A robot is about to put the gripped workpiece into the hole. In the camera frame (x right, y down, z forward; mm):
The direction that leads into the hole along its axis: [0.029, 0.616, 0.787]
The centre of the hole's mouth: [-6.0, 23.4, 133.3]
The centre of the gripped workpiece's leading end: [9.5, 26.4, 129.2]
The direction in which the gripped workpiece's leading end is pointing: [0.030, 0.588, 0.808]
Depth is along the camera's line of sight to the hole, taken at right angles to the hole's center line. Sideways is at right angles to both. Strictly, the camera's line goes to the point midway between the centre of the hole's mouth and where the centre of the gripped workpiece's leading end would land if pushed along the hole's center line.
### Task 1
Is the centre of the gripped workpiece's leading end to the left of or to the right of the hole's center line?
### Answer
Right

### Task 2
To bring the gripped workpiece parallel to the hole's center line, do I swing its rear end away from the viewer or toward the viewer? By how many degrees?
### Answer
2.0° away

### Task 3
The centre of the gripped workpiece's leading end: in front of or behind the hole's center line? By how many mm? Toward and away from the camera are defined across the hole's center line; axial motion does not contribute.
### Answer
5.3 mm in front
